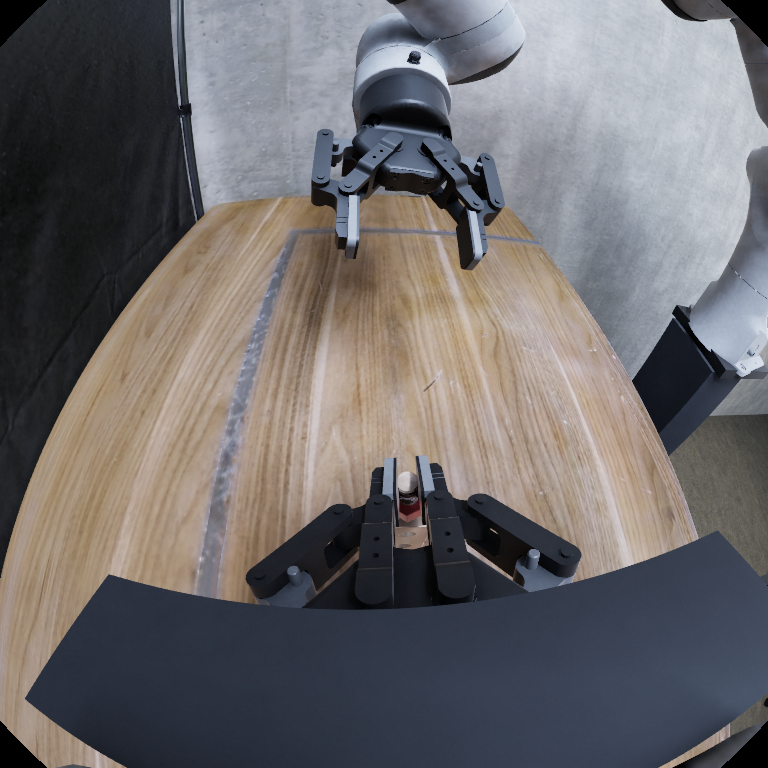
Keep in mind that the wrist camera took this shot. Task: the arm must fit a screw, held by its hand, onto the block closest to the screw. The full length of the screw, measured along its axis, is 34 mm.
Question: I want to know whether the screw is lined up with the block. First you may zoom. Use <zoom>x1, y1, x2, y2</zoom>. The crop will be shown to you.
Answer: <zoom>340, 440, 450, 550</zoom>
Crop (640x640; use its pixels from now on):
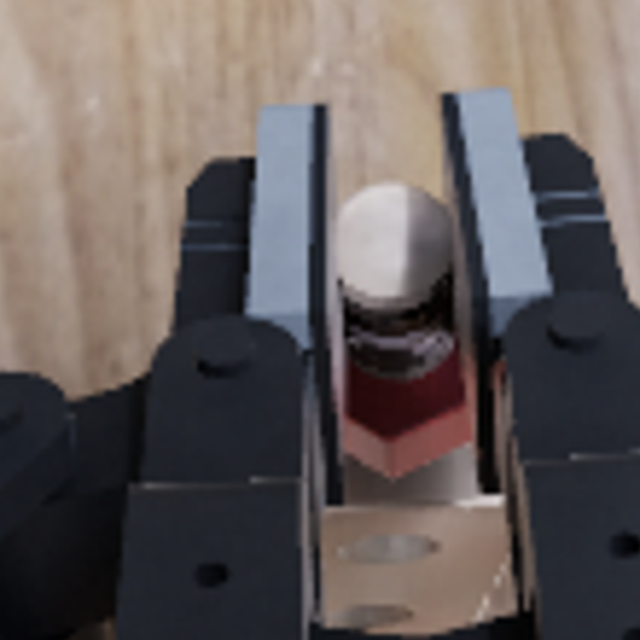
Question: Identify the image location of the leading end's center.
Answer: [399, 371]
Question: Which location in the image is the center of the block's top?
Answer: [393, 381]
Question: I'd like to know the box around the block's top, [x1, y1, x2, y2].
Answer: [251, 254, 542, 513]
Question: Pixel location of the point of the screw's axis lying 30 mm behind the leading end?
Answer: [392, 253]
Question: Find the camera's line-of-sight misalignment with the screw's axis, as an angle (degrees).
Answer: 22°
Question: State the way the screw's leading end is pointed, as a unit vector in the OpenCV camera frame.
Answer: [0.08, 0.67, 0.74]
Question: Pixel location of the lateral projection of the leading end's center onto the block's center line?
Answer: [397, 367]
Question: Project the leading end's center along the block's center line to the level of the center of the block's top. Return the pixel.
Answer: [396, 384]
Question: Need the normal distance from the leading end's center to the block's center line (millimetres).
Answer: 0.5 mm
